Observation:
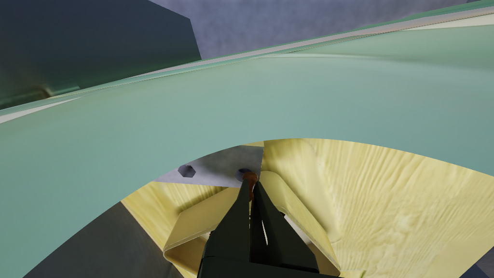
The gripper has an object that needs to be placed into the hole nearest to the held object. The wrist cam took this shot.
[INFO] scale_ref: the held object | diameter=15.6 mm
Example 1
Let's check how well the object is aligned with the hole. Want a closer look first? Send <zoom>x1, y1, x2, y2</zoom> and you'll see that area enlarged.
<zoom>210, 140, 310, 240</zoom>
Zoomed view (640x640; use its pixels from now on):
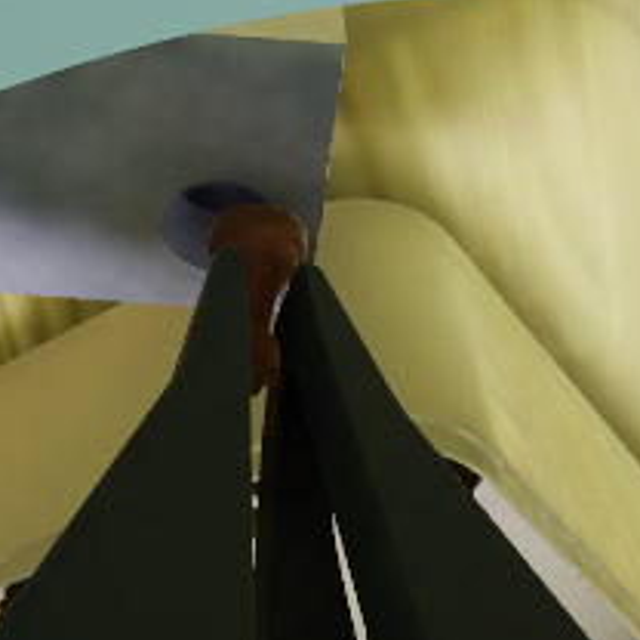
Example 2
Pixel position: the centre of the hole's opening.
(220, 228)
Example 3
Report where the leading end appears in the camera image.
(258, 232)
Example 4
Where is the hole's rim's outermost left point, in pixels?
(160, 225)
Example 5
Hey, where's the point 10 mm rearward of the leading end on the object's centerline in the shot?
(253, 288)
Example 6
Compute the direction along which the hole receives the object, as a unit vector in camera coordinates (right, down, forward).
[0.03, -0.50, 0.87]
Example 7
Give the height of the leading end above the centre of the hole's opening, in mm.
5.0
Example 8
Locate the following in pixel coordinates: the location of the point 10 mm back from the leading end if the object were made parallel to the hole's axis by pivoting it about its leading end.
(257, 279)
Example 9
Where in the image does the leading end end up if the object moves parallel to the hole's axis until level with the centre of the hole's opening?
(258, 211)
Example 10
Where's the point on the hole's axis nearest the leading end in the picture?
(219, 249)
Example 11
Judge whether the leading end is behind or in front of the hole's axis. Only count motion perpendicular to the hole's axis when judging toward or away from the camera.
in front
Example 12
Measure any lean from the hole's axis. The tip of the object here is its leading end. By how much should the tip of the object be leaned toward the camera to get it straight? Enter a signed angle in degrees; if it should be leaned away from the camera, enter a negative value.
-12°
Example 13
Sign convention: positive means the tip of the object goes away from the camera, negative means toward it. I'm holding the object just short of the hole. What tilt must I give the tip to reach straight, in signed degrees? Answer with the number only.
12
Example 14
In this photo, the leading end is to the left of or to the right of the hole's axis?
right
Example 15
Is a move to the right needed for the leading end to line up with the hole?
no
